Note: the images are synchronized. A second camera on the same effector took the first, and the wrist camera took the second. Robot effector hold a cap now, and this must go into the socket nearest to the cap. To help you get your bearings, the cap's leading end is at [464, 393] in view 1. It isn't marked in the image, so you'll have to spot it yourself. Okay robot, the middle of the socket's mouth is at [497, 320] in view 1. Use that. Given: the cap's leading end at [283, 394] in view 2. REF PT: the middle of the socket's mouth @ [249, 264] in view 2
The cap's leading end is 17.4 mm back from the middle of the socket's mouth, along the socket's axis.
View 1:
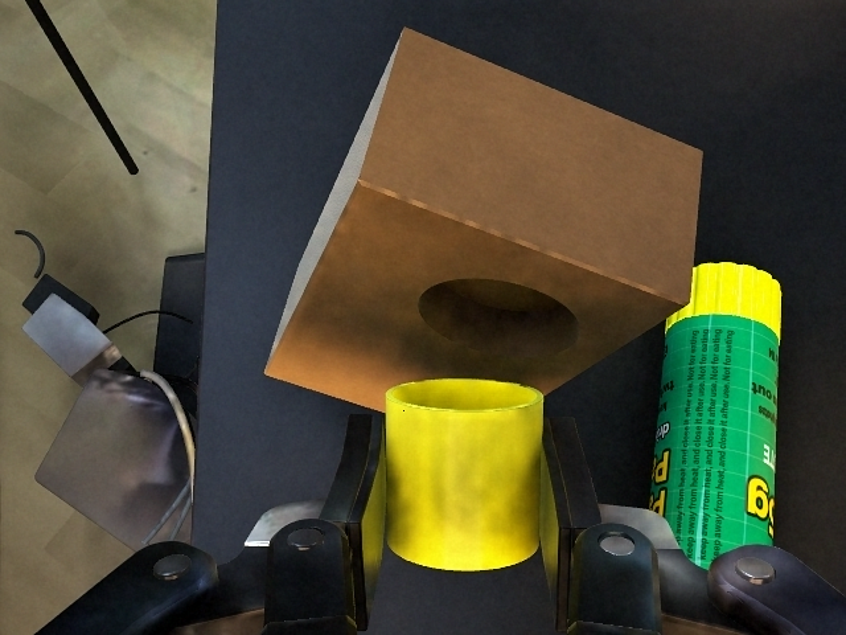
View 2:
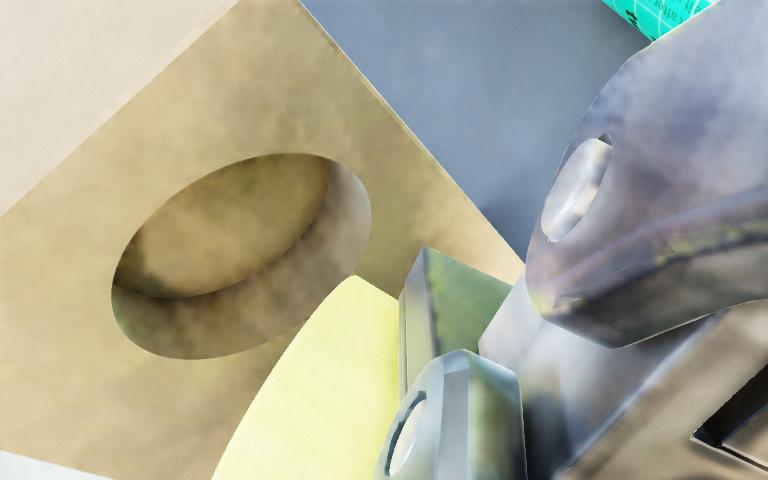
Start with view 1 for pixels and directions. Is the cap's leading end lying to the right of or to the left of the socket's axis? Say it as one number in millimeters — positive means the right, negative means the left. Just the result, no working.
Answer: -3.7

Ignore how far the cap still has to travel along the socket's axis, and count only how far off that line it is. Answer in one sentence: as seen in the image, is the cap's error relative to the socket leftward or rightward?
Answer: Its error is leftward.

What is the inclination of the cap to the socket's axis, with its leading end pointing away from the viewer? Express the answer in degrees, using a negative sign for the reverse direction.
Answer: -34

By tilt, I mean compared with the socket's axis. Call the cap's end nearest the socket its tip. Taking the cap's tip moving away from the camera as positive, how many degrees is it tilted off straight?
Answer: -34°

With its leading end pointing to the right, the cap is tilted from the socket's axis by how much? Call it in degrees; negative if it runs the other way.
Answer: -10

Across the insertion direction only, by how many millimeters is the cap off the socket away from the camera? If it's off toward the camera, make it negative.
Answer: -1.5 mm

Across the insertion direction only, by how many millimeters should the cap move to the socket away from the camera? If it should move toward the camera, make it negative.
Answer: +1.5 mm
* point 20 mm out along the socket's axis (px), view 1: [479, 412]
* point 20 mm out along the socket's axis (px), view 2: [323, 390]
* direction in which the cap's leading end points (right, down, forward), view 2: [-0.85, -0.50, 0.14]
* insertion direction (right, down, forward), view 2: [-0.48, -0.66, 0.58]
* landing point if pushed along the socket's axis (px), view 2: [223, 284]
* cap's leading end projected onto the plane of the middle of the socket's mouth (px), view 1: [480, 313]

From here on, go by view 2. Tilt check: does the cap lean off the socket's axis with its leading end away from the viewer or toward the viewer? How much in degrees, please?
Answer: 22° toward
